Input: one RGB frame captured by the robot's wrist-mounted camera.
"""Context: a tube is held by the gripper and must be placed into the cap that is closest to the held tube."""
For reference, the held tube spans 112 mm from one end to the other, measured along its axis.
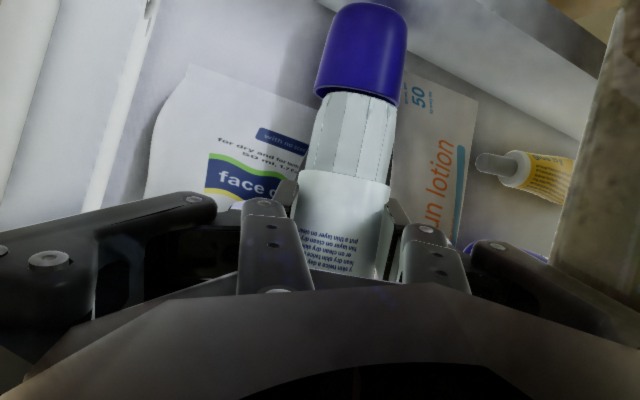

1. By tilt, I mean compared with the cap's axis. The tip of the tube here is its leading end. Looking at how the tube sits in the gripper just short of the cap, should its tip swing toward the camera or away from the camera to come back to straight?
Its tip should swing 4.7° toward the camera.

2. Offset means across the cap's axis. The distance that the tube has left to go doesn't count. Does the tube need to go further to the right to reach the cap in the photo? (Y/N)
N

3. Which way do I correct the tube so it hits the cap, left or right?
left

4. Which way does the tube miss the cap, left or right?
right

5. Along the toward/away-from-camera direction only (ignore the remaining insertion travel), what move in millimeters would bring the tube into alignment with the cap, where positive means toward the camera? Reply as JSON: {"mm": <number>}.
{"mm": -8.1}

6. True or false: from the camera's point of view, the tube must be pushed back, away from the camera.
True

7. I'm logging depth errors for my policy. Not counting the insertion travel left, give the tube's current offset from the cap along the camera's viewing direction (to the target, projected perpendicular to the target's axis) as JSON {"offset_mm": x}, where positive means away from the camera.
{"offset_mm": -8.1}
